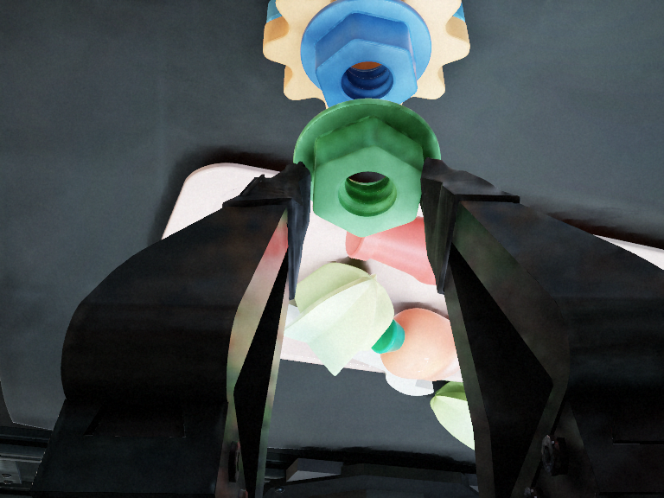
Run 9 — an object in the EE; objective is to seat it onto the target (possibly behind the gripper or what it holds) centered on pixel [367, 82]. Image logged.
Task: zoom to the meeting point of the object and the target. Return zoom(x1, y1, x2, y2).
zoom(200, 0, 510, 310)
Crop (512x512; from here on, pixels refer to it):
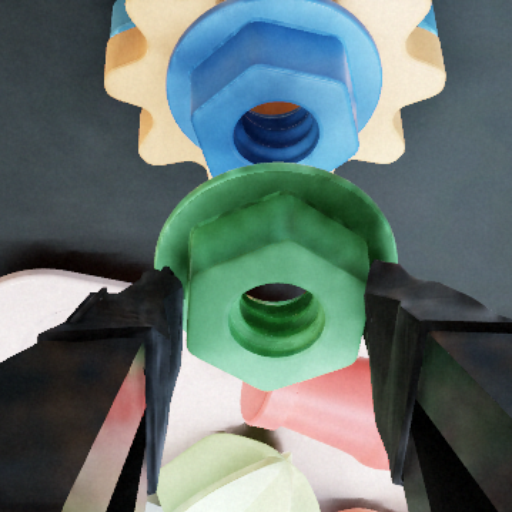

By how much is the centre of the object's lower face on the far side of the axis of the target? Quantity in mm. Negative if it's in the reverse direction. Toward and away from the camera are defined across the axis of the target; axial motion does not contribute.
3

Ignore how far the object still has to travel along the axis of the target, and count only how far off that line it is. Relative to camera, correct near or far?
Near

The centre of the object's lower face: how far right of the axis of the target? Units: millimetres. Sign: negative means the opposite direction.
-1

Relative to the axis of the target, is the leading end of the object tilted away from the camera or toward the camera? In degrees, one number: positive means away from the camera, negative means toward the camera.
11.4
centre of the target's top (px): (276, 136)
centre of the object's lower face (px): (275, 265)
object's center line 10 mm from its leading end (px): (276, 309)
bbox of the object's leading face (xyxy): [155, 160, 396, 354]
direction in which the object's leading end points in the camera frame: [0.02, -0.71, 0.71]
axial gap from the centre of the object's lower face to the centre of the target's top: 24 mm
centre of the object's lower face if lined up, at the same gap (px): (281, 251)
